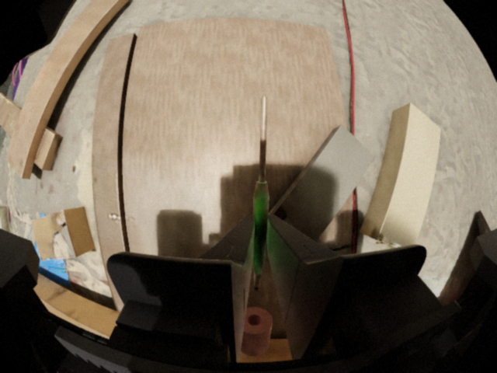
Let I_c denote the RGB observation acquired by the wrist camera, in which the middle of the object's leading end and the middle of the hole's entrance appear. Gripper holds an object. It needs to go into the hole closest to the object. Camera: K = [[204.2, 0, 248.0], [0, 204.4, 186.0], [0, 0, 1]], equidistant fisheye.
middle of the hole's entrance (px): (254, 320)
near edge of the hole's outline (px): (254, 325)
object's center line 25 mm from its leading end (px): (258, 258)
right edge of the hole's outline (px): (261, 320)
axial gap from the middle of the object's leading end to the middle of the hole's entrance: 32 mm
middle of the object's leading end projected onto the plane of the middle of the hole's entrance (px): (255, 317)
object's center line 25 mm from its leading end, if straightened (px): (257, 259)
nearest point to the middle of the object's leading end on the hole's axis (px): (255, 291)

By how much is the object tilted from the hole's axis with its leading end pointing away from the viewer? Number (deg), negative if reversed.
-1

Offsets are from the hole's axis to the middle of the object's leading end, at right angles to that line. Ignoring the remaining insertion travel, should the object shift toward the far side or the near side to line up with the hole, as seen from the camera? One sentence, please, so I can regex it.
It should shift toward the near side.
